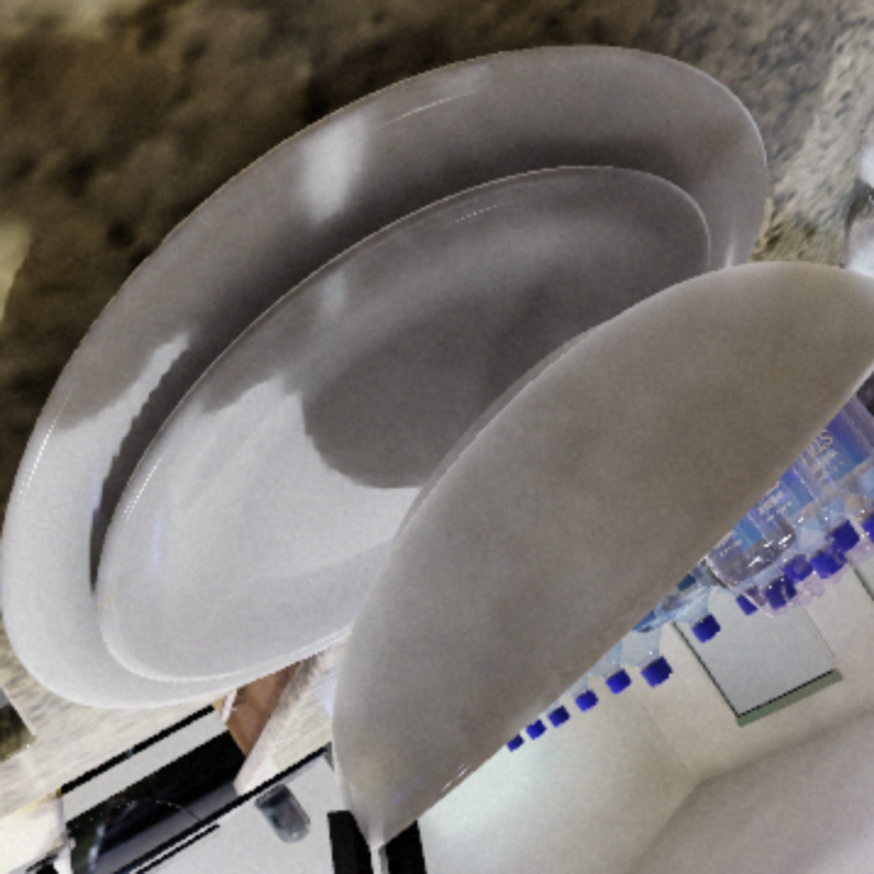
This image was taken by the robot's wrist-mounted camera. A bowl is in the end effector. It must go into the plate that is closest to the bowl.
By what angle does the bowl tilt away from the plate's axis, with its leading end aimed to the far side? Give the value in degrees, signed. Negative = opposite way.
1
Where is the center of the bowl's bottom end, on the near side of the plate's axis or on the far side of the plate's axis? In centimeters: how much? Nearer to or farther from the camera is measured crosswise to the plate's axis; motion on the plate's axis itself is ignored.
Can't tell exactly from this view: probably between 0.5 cm to the near side and 0.5 cm to the far side. I'd look again from closer, or from another side.
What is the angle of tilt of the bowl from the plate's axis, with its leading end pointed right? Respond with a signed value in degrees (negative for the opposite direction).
-7
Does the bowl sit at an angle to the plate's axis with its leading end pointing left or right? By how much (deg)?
Left, 7°
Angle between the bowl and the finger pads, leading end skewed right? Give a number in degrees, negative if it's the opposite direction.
-36
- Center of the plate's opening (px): (443, 480)
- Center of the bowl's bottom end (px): (527, 465)
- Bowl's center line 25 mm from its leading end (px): (588, 524)
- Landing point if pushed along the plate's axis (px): (500, 433)
